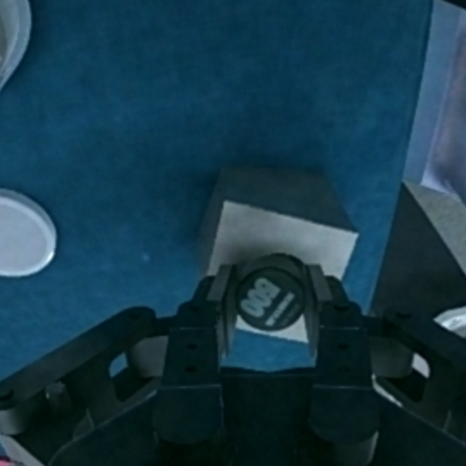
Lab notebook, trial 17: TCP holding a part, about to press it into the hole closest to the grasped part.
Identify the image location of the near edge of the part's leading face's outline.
x=268, y=255
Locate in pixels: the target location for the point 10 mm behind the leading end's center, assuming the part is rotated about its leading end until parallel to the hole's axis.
x=271, y=298
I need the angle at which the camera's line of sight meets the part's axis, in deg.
23
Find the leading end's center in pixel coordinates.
x=270, y=286
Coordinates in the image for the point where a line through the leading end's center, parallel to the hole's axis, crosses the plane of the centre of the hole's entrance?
x=270, y=283
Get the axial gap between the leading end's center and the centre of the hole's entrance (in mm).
2.7
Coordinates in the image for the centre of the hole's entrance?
x=278, y=283
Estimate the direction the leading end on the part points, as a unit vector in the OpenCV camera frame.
[0.00, -0.28, 0.96]
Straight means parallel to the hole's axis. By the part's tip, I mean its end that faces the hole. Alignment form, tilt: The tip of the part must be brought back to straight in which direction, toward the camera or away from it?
The tip must be brought back 6° toward the camera.
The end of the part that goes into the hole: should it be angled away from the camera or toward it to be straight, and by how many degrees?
Toward the camera, 6°
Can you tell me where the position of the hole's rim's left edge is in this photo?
x=244, y=286
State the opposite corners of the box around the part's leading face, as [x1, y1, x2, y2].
[237, 255, 303, 315]
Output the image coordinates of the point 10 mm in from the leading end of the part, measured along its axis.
x=270, y=296
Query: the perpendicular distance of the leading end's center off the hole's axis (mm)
3.4
